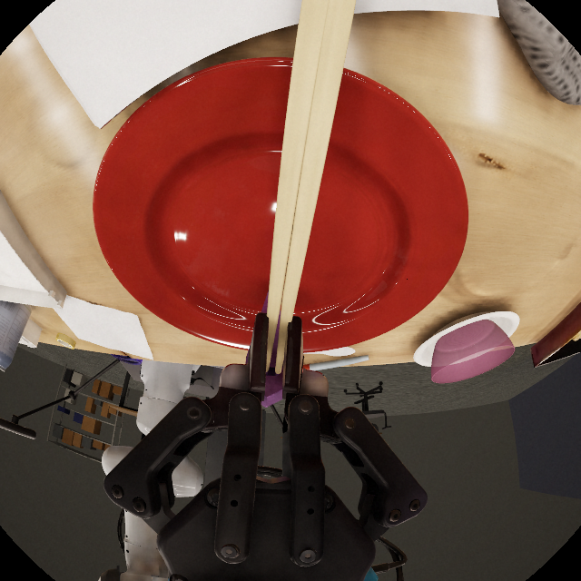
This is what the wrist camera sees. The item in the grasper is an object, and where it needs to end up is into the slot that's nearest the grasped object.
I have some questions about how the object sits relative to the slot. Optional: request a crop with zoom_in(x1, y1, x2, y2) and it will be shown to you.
zoom_in(200, 320, 300, 420)
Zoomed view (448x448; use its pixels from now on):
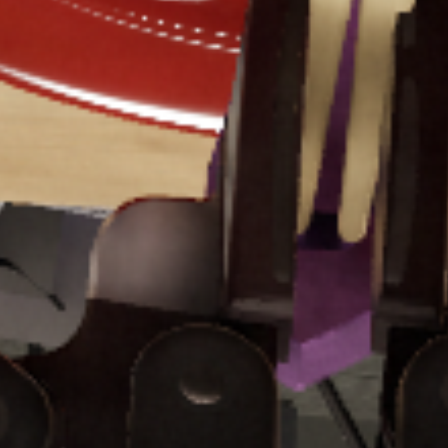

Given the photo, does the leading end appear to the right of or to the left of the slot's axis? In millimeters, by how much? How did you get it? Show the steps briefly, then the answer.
Leading end at (324, 225), slot at (307, 229)
Gap along the axis ≈ 4.2 mm
Pushed straight in, it lands at (322, 234)
Its miss has a component of 15.6 px to the right
Scale that way ≈ 7.08 px/mm
Offset = 15.6 / 7.08 = 2.2 mm
Answer: Right, 2.2 mm

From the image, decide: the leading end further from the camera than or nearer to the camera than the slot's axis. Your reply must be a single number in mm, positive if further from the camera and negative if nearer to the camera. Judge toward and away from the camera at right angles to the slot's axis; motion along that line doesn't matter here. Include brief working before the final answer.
Leading end at (324, 225), slot at (307, 229)
Gap along the axis ≈ 4.2 mm
Pushed straight in, it lands at (322, 234)
Its miss has a component of 2.5 px nearer to the camera
Scale that way ≈ 6.55 px/mm
Offset = 2.5 / 6.55 = 0.4 mm
Answer: -0.4

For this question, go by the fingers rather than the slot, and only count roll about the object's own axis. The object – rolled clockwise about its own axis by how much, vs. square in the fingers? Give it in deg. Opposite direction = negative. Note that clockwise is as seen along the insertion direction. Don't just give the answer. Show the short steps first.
Across its leading end, its midline runs from (282, 218) to (365, 231)
Square in the fingers, that would run from (282, 221) to (365, 228)
So it's rolled about 5° clockwise
Answer: 5

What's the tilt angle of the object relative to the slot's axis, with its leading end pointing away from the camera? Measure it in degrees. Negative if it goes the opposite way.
-10

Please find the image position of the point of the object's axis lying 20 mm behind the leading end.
(334, 149)

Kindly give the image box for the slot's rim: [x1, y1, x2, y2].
[260, 209, 354, 250]

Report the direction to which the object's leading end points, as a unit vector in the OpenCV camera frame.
[-0.12, 0.72, 0.68]

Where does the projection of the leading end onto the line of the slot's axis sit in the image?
(308, 220)

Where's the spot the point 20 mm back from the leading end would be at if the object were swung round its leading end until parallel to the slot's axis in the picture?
(331, 174)
